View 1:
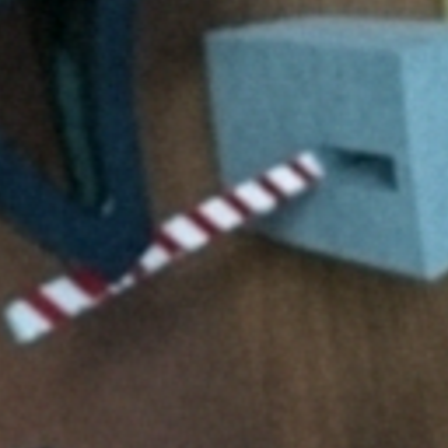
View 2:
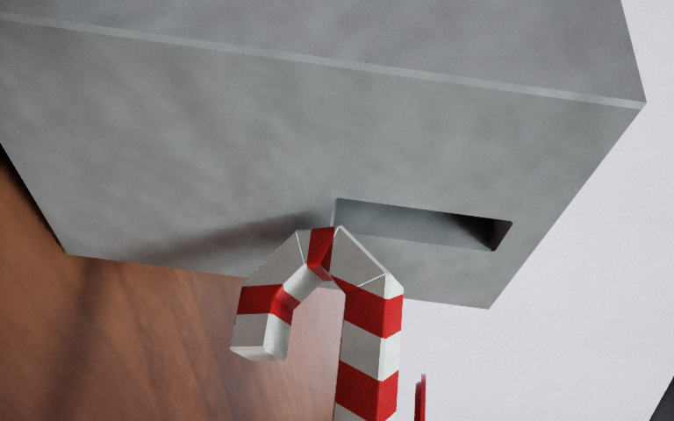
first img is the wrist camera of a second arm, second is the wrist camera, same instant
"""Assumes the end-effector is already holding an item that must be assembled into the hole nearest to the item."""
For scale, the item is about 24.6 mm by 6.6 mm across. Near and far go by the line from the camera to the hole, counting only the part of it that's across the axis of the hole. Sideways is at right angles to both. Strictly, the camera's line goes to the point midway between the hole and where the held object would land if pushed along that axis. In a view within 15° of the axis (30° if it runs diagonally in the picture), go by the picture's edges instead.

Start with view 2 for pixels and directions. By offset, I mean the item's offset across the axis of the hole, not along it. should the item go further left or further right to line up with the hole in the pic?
further right

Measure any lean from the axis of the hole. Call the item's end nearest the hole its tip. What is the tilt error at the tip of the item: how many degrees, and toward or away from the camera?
6° toward the camera

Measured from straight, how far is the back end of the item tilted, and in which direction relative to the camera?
6°, away from the camera

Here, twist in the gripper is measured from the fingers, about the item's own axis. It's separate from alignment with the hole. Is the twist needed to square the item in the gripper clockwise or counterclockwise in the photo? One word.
clockwise

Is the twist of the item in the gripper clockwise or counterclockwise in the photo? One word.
counterclockwise

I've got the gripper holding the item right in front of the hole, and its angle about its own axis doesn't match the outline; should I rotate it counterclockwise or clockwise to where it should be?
Rotate it 29° clockwise.

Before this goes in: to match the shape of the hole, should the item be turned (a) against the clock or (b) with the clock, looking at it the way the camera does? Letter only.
b

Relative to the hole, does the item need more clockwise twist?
Yes.
